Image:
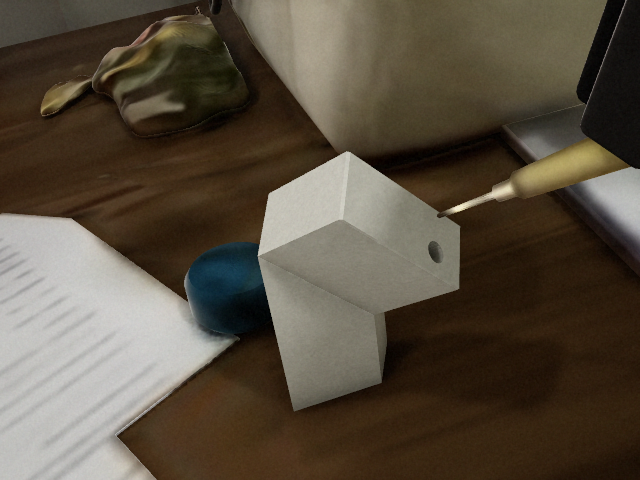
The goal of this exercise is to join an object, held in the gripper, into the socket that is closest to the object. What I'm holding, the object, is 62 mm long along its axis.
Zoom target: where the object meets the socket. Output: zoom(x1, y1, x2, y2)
zoom(400, 110, 570, 280)
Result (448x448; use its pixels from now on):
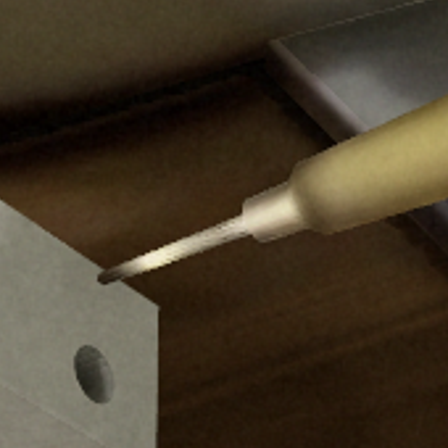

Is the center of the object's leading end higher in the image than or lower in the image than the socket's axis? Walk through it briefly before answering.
Leading end at (96,281), socket at (94,374)
Gap along the axis ≈ 0.9 mm
Pushed straight in, it lands at (88,284)
Its miss has a component of 86.6 px up in the image
Scale that way ≈ 11.1 px/mm
Offset = 86.6 / 11.1 = 7.8 mm
=> Higher

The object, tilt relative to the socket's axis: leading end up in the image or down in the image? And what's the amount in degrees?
Up, 1°

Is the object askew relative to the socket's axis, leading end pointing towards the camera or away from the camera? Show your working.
Leading end at (96,281)
30 mm back along its center line: (400,165)
If it were straight, that would be at (394,162)
The difference has a component of 5.0 px away from the camera
At about 5.3 px/mm, that's 5.0 / 5.3 = 0.9 mm
Its back end leans asin(0.9 / 30) = 2° that way, so its leading end points towards the camera
=> Towards

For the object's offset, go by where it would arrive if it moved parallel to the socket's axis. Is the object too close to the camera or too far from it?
Too far

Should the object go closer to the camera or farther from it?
Closer
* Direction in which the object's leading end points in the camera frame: [-0.70, 0.29, 0.65]
